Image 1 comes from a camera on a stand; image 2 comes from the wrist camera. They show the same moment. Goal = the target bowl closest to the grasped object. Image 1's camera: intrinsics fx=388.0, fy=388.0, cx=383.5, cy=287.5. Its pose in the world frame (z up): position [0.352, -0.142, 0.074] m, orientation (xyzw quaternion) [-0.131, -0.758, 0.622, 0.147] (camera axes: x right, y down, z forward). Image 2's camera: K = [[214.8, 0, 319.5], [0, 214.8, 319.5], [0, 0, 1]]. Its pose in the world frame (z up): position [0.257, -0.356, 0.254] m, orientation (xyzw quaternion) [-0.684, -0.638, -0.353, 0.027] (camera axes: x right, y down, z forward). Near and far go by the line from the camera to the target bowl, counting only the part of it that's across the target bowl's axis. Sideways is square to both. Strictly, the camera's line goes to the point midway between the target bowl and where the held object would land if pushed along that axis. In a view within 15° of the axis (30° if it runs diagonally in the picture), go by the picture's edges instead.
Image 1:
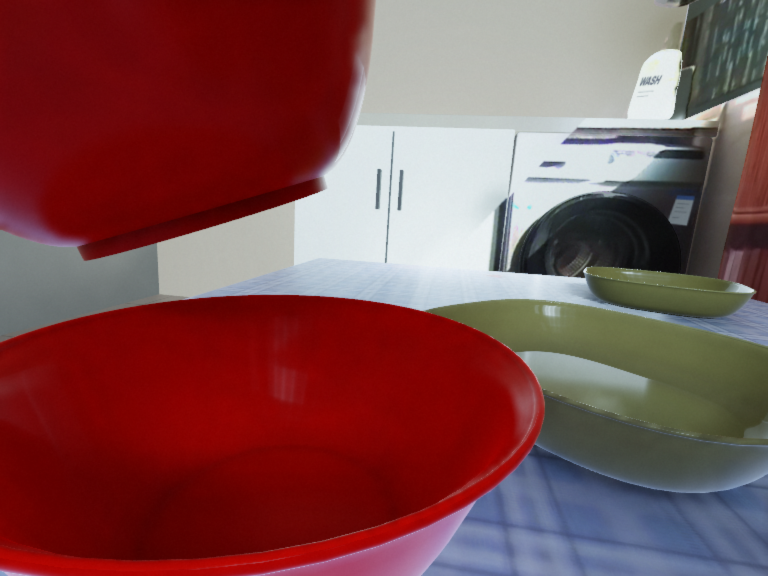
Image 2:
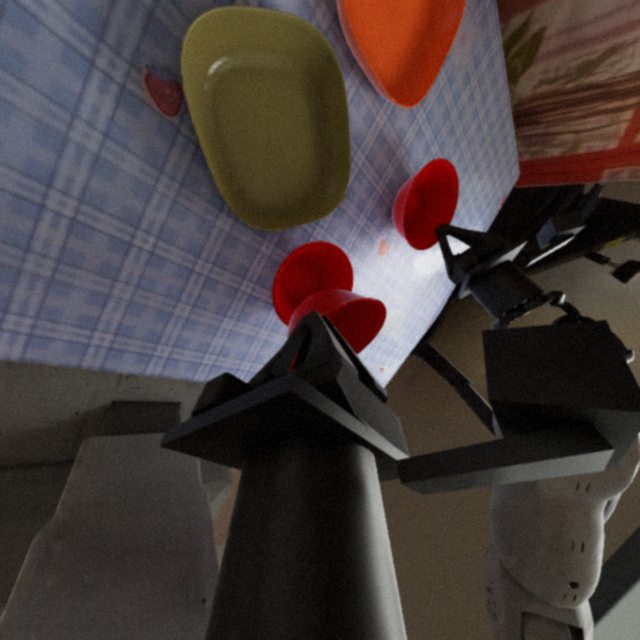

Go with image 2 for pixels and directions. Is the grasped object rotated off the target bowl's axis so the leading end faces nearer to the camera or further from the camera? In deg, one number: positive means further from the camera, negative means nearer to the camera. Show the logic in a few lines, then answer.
Leading end at (316, 310)
10 mm back along its center line: (320, 316)
If it were straight, that would be at (321, 313)
The difference has a component of 1.5 px further from the camera
At about 0.71 px/mm, that's 1.5 / 0.71 = 2.1 mm
Its back end leans asin(2.1 / 10) = 12° that way, so its leading end points nearer to the camera
Answer: -12
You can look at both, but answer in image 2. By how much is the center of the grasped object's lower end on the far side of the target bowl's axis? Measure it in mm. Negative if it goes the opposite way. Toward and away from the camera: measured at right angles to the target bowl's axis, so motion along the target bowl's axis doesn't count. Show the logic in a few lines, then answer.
Image 2: leading end at (316, 310), target bowl at (316, 290)
Image 1: leading end at (217, 219), target bowl at (277, 347)
Let g be the gap along the axis, d the offset away from image 2's camera, and s the offset downward in image 2
s ≈ 18.9 mm
In image 2 it looks 10.9 mm out along the axis: 0.59 g + 0.81 d - 0.05 s = 10.9
In image 1 it looks 30.2 mm out along the axis: 0.94 g - 0.29 d + 0.16 s = 30.2
Solving: g = 27.3 mm, d = -5.3 mm
Answer: -5.3
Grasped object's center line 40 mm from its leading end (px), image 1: (139, 29)
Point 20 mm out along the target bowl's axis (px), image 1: (278, 258)
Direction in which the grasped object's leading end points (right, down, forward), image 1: [0.26, 0.91, 0.31]
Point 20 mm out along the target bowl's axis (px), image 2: (325, 295)
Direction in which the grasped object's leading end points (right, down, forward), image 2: [-0.47, -0.69, 0.55]
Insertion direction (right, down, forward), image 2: [-0.52, -0.41, 0.75]
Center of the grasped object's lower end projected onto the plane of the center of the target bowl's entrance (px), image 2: (305, 301)
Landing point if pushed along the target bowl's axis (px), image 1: (219, 330)
